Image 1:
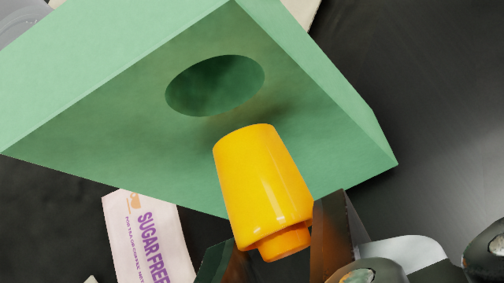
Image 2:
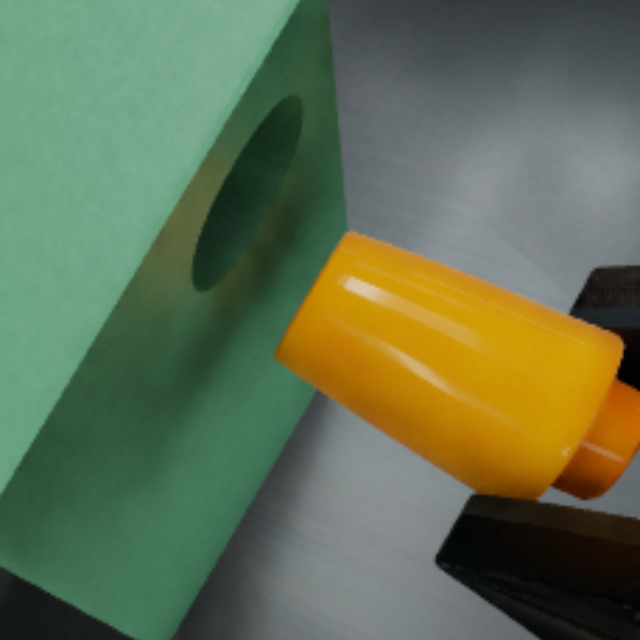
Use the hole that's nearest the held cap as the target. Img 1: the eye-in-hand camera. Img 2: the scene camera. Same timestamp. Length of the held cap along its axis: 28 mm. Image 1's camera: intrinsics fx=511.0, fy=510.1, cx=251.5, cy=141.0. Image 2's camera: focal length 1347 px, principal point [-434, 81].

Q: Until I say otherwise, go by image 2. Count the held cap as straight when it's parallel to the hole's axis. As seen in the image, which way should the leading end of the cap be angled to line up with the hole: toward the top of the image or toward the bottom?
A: bottom

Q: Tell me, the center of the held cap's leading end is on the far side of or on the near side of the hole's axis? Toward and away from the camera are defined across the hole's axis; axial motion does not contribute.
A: Far side

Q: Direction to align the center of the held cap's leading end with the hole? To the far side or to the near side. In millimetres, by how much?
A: 11.9 mm to the near side

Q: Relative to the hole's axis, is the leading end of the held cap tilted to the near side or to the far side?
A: Near side

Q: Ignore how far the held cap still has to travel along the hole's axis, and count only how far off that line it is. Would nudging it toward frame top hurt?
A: No

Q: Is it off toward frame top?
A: No
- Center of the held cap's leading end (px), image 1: [243, 138]
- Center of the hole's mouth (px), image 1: [215, 88]
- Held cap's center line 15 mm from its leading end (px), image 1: [266, 199]
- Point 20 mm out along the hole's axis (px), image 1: [243, 171]
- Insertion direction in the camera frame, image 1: [-0.29, -0.85, 0.45]
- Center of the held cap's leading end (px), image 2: [308, 293]
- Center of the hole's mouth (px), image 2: [248, 195]
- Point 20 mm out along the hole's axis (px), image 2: [479, 295]
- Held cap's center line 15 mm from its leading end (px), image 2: [470, 376]
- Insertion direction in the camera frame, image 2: [-0.68, -0.38, 0.62]
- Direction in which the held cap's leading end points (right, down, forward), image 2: [-0.74, -0.44, 0.50]
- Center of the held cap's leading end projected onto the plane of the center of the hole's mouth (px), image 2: [244, 263]
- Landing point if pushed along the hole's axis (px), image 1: [235, 115]

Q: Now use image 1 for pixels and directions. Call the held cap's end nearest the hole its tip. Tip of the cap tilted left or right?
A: Left

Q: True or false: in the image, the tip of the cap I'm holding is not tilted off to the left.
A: False
